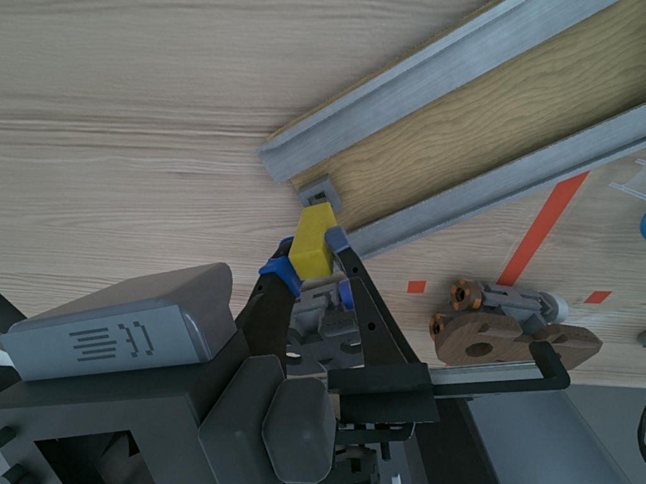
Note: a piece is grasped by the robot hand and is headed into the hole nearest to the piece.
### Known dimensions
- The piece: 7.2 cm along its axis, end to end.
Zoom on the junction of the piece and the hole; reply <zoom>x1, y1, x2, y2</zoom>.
<zoom>280, 150, 380, 250</zoom>
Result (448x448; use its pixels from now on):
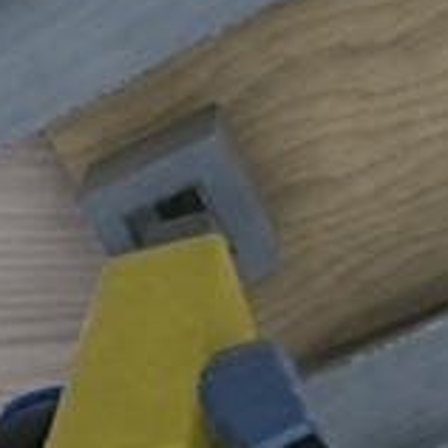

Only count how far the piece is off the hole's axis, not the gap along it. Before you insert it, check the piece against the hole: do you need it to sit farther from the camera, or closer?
Farther

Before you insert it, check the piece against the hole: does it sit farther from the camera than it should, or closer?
Closer

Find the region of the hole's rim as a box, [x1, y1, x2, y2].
[122, 181, 234, 284]

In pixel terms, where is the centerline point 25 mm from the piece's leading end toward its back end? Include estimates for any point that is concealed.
[176, 316]

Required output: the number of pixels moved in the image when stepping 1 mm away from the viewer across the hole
5.1

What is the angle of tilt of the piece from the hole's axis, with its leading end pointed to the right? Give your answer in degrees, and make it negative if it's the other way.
2

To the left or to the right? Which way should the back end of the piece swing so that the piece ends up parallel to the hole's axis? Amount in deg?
2 degrees right

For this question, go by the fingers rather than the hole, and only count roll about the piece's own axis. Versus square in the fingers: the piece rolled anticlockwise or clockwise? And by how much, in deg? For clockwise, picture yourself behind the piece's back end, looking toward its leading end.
1 degree clockwise

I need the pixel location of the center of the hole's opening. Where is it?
[179, 234]

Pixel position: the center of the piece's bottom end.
[191, 241]

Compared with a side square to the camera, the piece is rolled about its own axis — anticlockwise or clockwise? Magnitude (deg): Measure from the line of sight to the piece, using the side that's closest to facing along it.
28 degrees anticlockwise

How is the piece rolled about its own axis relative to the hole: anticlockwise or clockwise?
Clockwise

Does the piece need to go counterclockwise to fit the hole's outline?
Yes

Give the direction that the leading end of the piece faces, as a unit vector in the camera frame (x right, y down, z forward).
[0.09, -0.60, 0.79]

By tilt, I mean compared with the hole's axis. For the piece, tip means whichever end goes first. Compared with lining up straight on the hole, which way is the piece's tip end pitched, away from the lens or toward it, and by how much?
Toward the lens, 3°

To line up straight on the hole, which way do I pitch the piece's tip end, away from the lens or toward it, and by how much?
Away from the lens, 3°

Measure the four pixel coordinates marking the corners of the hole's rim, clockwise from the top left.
[122, 216], [196, 181], [234, 251], [162, 284]

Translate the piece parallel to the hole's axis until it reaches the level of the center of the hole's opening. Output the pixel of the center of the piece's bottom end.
[193, 226]
